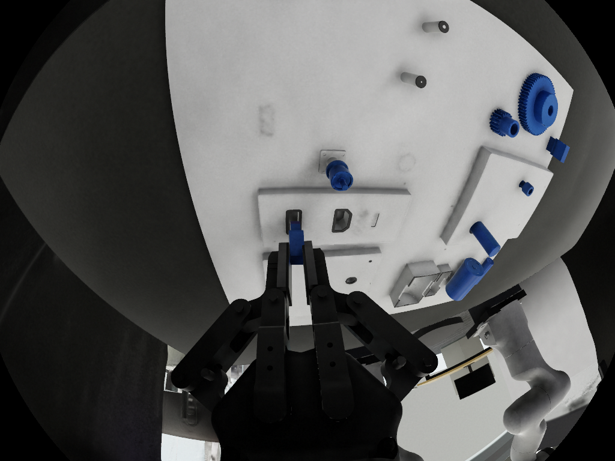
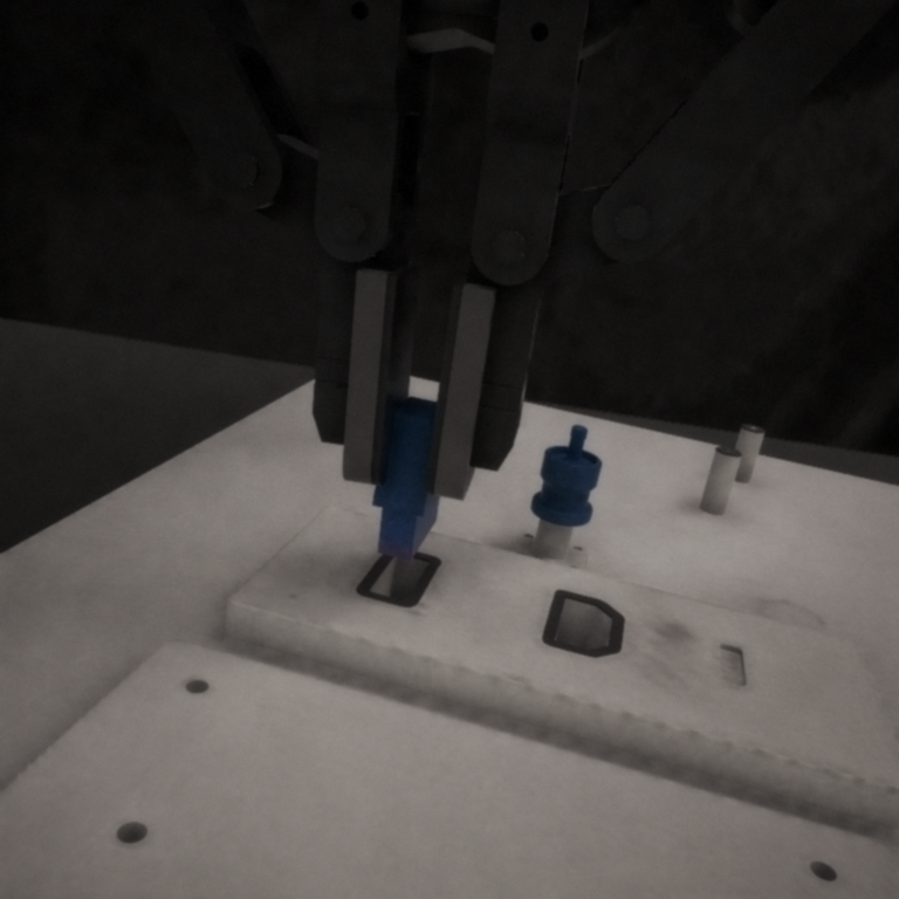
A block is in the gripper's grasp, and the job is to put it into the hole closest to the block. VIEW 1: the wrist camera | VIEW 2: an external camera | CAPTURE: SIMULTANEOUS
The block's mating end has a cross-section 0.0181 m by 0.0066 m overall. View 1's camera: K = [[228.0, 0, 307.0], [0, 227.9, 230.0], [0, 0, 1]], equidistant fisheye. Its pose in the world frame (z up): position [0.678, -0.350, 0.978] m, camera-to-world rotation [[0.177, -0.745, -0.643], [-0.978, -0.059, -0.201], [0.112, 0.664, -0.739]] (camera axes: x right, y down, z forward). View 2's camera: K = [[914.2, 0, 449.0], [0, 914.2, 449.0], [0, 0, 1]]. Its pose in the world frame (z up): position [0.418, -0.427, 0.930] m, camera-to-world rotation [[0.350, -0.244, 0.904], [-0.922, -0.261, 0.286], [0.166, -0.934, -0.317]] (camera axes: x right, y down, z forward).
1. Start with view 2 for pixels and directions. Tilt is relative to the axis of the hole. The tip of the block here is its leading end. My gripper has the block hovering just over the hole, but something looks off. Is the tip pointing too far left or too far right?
Too far right.
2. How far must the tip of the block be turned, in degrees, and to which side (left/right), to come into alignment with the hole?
2 degrees, left
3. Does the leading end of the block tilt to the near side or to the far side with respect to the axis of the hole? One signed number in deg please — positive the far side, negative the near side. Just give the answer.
4
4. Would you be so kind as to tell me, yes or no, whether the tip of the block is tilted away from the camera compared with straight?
Yes
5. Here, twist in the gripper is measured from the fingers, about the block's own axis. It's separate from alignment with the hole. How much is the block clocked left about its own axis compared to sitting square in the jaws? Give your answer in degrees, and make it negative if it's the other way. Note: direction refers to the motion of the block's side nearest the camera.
6
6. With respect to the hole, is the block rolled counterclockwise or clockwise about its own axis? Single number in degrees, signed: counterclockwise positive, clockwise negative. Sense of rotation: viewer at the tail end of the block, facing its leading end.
-1
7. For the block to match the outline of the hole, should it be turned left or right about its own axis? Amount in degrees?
1° right
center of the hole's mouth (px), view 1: (293, 222)
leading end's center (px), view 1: (294, 230)
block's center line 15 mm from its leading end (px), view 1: (295, 246)
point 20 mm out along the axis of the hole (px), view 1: (295, 241)
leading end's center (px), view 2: (408, 536)
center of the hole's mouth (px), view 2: (400, 574)
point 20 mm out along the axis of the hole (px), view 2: (416, 481)
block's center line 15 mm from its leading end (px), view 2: (417, 466)
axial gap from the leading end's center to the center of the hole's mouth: 8.4 mm
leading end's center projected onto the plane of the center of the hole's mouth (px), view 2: (401, 575)
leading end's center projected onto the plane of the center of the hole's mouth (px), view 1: (293, 222)
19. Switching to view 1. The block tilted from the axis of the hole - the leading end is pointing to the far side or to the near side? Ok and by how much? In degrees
4° to the near side
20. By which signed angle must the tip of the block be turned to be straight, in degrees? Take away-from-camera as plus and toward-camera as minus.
+4°
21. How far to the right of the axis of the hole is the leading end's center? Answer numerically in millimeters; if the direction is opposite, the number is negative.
0.1
